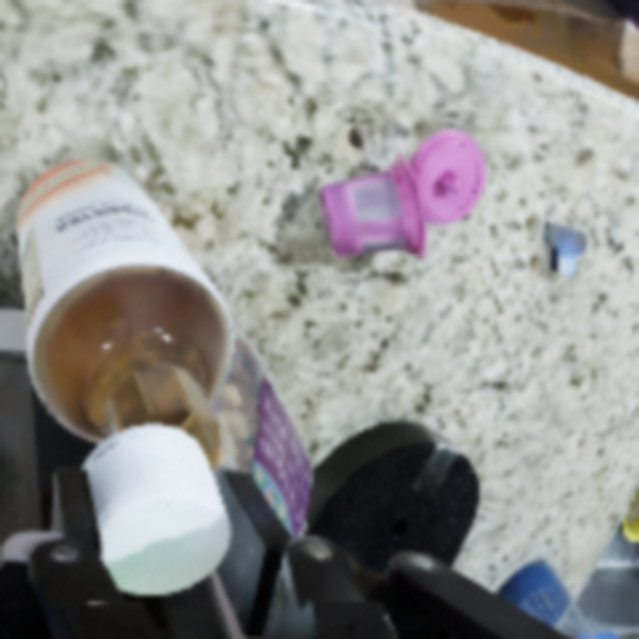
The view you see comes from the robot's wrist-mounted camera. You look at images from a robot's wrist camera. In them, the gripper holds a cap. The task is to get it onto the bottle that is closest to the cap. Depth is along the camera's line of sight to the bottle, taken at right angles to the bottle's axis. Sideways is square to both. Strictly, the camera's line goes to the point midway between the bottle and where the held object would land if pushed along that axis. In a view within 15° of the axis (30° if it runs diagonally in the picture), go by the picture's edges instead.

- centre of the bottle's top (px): (172, 451)
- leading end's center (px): (144, 478)
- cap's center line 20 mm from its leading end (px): (154, 537)
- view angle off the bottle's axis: 35.1°
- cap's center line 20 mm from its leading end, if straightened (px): (159, 531)
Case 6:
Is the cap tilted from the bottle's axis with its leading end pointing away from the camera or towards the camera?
towards
